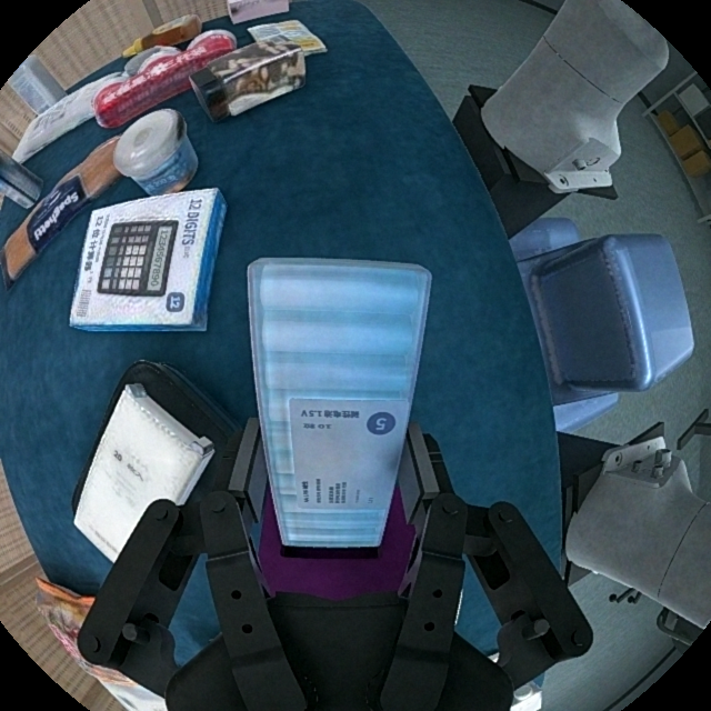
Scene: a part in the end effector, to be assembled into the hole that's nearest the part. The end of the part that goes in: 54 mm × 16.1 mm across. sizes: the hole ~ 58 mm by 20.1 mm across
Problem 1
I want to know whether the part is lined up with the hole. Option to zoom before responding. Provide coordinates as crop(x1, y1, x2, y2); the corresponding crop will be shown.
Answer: crop(120, 180, 560, 620)
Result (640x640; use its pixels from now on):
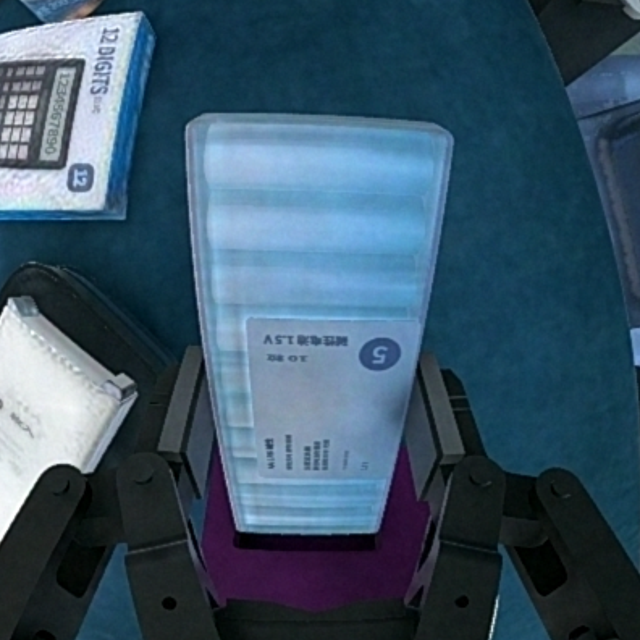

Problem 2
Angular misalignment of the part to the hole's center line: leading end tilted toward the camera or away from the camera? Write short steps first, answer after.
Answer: If it were straight, the part would be seen about 25° from end-on
It's seen about 30° from end-on
Its tail end leans 30 - 25 = 5° away from the camera, so its leading end points toward the camera
Answer: Toward

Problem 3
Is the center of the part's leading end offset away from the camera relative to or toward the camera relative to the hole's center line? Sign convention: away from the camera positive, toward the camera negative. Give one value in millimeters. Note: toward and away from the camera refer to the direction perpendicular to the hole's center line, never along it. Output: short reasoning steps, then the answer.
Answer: Leading end at [307, 519], hole at [307, 529]
Gap along the axis ≈ 5.1 mm
Pushed straight in, it lands at [307, 524]
Its miss has a component of 4.9 px away from the camera
Scale that way ≈ 2.17 px/mm
Offset = 4.9 / 2.17 = 2.3 mm
Answer: +2.3

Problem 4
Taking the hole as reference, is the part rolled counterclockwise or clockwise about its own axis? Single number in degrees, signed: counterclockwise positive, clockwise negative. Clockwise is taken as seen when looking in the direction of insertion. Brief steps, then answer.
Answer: Across its leading end, its midline runs from [238, 516] to [376, 517]
Matched to the hole, that would run from [238, 516] to [376, 518]
So it's rolled about 0°
Answer: 0
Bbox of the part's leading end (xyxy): [236, 501, 378, 534]
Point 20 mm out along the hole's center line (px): [308, 507]
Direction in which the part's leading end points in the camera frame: [-0.06, 0.90, 0.44]
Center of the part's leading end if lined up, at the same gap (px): [307, 524]
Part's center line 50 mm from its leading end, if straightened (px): [309, 451]
